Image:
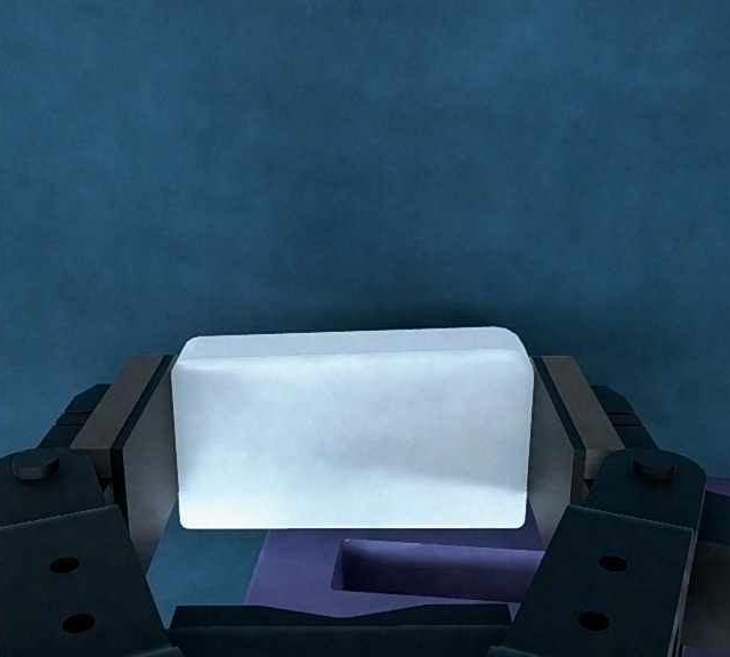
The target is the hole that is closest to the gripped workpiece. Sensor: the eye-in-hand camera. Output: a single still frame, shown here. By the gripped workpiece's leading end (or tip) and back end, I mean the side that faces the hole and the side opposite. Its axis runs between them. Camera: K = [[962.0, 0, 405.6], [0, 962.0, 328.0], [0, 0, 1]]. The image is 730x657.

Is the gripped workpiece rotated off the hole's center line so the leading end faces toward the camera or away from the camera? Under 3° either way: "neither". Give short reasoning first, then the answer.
If it were straight, the gripped workpiece would be seen about 51° from end-on
It's seen about 60° from end-on
Its back end leans 60 - 51 = 9° away from the camera, so its leading end points toward the camera
=> toward
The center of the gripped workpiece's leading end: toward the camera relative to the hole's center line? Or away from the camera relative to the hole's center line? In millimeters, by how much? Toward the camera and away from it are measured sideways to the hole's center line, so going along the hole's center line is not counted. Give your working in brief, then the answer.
Leading end at (354, 511), hole at (502, 574)
Gap along the axis ≈ 9.3 mm
Pushed straight in, it lands at (355, 554)
Its miss has a component of 17.5 px away from the camera
Scale that way ≈ 4.05 px/mm
Offset = 17.5 / 4.05 = 4.3 mm
=> 4.3 mm away
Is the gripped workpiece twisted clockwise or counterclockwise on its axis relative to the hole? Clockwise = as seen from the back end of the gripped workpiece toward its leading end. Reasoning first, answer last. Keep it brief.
Across its leading end, its midline runs from (186, 511) to (520, 511)
Matched to the hole, that would run from (191, 501) to (521, 522)
So it's rolled about 7° counterclockwise
=> counterclockwise
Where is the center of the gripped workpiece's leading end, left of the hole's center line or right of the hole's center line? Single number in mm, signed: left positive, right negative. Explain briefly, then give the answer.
Leading end at (354, 511), hole at (502, 574)
Gap along the axis ≈ 9.3 mm
Pushed straight in, it lands at (355, 554)
Its miss has a component of 147.2 px left
Scale that way ≈ 5.86 px/mm
Offset = 147.2 / 5.86 = 25.1 mm
=> 25.1
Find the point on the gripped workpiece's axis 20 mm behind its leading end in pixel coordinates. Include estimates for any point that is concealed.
(354, 402)
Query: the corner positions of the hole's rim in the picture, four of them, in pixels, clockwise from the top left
(341, 538), (669, 559), (681, 614), (329, 590)
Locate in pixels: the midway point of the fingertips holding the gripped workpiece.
(354, 417)
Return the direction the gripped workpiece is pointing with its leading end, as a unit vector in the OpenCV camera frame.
[-0.02, 0.94, 0.33]
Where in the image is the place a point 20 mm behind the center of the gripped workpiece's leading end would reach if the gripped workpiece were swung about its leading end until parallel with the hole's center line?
(350, 411)
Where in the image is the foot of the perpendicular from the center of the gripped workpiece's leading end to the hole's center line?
(505, 531)
